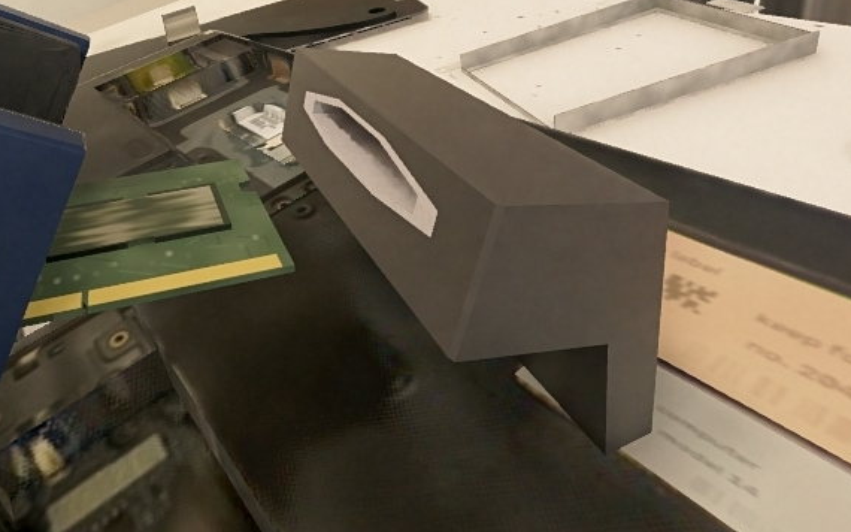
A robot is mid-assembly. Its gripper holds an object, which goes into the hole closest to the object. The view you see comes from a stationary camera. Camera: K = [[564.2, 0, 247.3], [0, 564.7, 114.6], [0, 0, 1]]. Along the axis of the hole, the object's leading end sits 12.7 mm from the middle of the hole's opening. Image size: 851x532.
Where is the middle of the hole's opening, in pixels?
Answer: (355, 144)

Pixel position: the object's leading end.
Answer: (262, 206)

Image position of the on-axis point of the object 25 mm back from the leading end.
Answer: (81, 238)

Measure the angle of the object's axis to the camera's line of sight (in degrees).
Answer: 78°

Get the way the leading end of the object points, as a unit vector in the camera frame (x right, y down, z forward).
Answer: [0.97, -0.14, 0.21]

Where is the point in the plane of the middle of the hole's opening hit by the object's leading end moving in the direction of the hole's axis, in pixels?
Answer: (343, 204)

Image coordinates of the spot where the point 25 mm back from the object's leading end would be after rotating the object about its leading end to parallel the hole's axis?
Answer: (78, 210)

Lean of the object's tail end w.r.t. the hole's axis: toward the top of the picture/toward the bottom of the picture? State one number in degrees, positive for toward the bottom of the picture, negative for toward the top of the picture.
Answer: 9

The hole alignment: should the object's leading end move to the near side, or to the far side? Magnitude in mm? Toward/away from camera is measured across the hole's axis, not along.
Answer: near side, 4 mm

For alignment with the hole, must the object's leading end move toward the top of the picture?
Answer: yes

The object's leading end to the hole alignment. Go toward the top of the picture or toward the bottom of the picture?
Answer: up

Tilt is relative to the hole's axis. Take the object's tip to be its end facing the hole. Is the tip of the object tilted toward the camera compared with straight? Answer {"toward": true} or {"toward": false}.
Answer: {"toward": true}

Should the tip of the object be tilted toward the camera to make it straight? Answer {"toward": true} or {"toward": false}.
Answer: {"toward": false}
